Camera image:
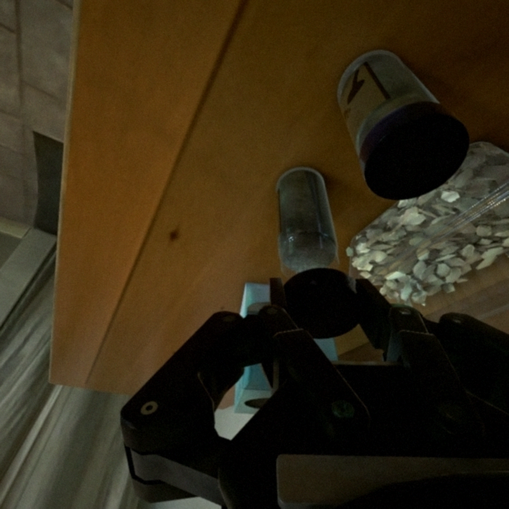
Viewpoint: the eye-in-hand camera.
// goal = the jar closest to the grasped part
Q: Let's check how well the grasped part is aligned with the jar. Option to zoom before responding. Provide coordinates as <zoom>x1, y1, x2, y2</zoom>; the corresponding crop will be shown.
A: <zoom>240, 180, 410, 350</zoom>
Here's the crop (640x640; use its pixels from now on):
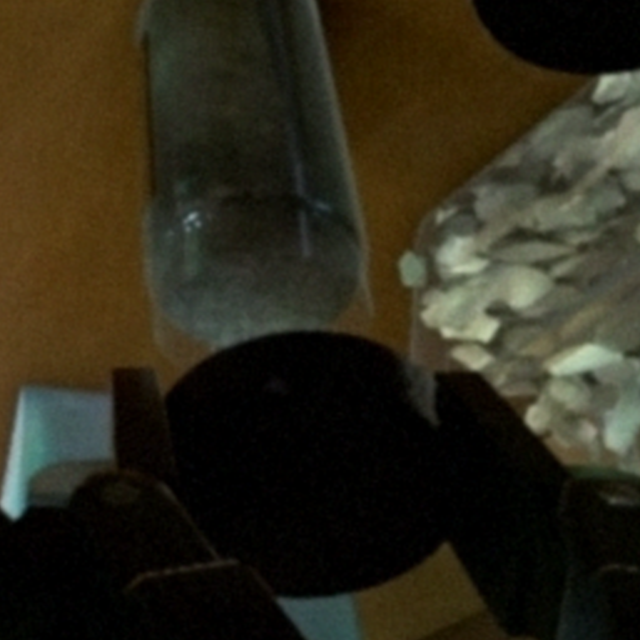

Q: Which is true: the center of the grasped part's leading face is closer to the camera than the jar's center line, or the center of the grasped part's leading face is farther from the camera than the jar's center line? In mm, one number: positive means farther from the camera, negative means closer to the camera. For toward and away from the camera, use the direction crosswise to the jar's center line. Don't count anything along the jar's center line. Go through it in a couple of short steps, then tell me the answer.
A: Leading end at [297, 440], jar at [257, 291]
Gap along the axis ≈ 41.0 mm
Pushed straight on, it lands at [269, 240]
Its miss has a component of 48.3 px closer to the camera
Scale that way ≈ 3.56 px/mm
Offset = 48.3 / 3.56 = 13.6 mm
Final answer: -13.6

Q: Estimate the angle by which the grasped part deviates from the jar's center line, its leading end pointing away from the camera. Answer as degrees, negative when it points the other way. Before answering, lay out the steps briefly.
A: If it were straight, the grasped part would be seen about 59° from end-on
It's seen about 46° from end-on
Its tail end leans 59 - 46 = 13° closer to the camera, so its leading end points farther from the camera
Final answer: 13

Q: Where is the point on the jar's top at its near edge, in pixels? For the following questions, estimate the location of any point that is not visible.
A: [248, 224]

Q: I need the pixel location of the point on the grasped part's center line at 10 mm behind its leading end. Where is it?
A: [304, 490]

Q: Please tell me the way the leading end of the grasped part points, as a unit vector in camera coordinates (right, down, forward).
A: [0.07, -0.61, 0.79]
